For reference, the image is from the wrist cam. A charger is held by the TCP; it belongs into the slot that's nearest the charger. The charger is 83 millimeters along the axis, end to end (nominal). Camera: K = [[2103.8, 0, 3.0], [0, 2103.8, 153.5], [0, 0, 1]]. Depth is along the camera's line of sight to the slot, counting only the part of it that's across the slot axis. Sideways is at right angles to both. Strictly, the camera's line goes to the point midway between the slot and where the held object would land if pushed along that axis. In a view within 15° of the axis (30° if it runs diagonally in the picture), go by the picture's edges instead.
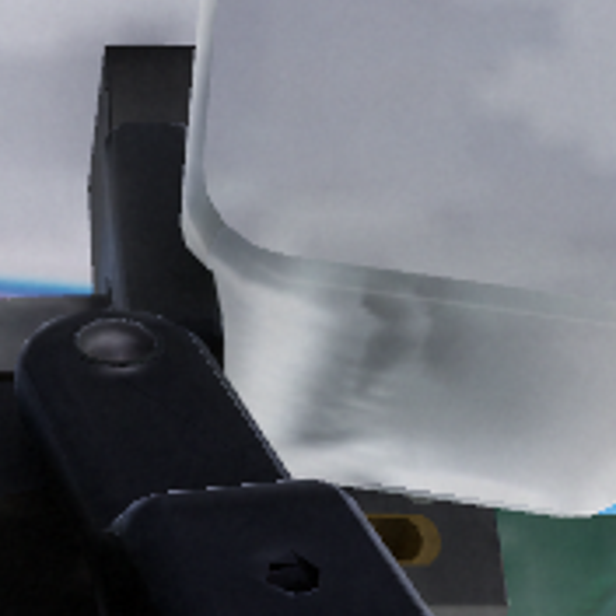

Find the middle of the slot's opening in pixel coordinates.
(312, 540)
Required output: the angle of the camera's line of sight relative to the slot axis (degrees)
25°
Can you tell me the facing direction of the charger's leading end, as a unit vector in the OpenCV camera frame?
[0.00, 0.45, 0.89]
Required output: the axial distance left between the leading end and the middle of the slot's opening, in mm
15 mm
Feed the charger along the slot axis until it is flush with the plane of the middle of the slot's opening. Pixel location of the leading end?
(306, 539)
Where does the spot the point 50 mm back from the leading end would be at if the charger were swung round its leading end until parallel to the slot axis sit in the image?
(424, 227)
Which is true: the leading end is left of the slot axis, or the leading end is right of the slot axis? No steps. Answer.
Left
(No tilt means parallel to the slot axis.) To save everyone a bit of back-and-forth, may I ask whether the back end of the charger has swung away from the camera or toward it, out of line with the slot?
Toward
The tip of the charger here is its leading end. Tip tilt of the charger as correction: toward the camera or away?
As correction, the tip should be tilted 6° toward the camera.
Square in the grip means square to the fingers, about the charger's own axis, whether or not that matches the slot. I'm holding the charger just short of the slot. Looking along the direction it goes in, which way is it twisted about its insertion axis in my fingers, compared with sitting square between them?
Clockwise
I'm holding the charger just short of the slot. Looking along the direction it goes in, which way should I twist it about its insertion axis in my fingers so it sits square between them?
Counterclockwise
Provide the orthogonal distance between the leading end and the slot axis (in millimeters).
1 mm
